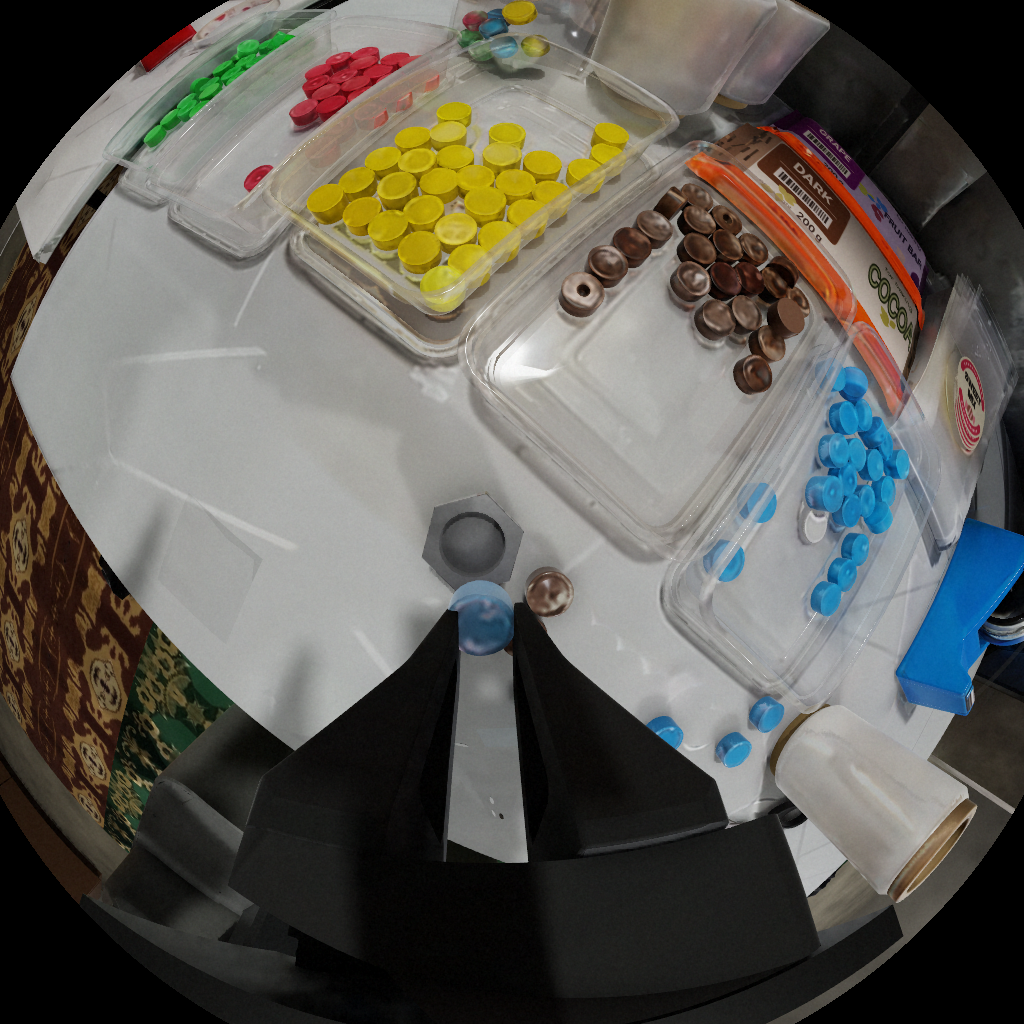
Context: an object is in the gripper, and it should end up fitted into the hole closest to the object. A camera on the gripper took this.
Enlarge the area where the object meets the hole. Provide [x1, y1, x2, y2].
[360, 470, 610, 720]
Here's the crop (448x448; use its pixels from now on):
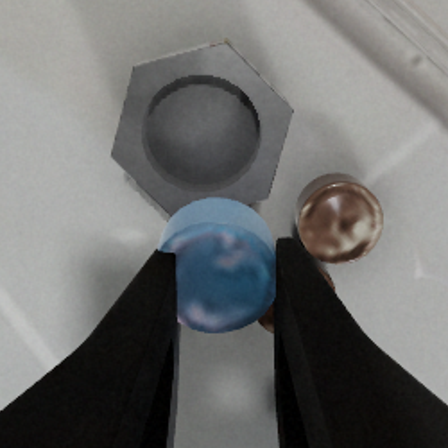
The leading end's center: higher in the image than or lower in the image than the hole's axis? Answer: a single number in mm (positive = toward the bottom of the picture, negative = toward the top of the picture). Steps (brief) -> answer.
Leading end at (216, 249), hole at (201, 134)
Gap along the axis ≈ 21.9 mm
Pushed straight in, it lands at (218, 214)
Its miss has a component of 80.2 px toward the bottom of the picture
Scale that way ≈ 5.0 px/mm
Offset = 80.2 / 5.0 = 16.0 mm
Answer: 16.0
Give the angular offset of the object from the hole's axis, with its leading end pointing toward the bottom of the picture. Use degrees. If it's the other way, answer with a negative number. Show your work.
Leading end at (216, 249)
10 mm back along its center line: (215, 275)
If it were straight, that would be at (216, 269)
The difference has a component of 6.6 px toward the bottom of the picture
At about 6.01 px/mm, that's 6.6 / 6.01 = 1.1 mm
Its back end leans asin(1.1 / 10) = 6° that way, so its leading end points toward the top of the picture
Answer: -6
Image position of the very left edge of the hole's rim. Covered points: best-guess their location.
(141, 134)
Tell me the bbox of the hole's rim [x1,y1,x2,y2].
[141, 74, 260, 192]
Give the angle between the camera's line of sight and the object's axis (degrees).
25°
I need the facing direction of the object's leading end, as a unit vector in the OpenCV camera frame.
[-0.05, -0.19, 0.98]
